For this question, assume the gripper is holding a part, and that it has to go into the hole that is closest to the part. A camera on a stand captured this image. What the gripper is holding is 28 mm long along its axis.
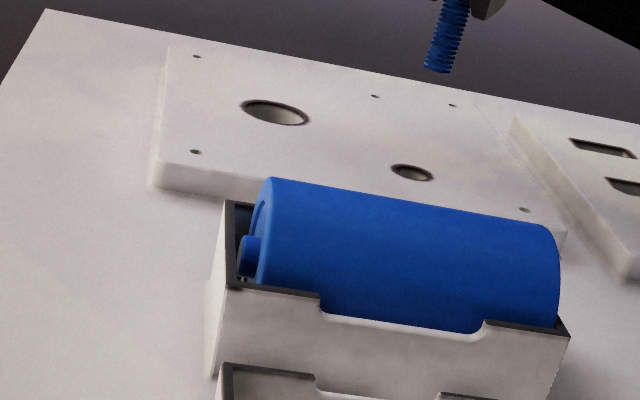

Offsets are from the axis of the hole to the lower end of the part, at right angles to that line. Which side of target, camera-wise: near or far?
Near.

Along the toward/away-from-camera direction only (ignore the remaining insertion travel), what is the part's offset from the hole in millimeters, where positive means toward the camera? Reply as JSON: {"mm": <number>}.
{"mm": 2.6}

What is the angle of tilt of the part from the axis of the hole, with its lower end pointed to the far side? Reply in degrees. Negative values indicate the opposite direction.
-6

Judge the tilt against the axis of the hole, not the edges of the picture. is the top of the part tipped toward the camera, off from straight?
no

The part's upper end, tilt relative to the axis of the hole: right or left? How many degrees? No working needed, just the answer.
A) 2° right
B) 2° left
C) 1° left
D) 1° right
A

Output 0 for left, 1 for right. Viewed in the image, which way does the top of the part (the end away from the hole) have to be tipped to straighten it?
0

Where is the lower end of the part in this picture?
(436, 70)

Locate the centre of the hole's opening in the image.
(412, 172)

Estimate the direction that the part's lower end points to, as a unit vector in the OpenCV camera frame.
[-0.28, 0.92, 0.27]

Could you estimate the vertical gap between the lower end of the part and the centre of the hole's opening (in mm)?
30.7

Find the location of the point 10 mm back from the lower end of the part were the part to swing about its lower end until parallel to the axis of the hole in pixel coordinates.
(445, 34)

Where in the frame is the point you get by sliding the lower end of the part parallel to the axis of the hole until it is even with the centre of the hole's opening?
(407, 174)
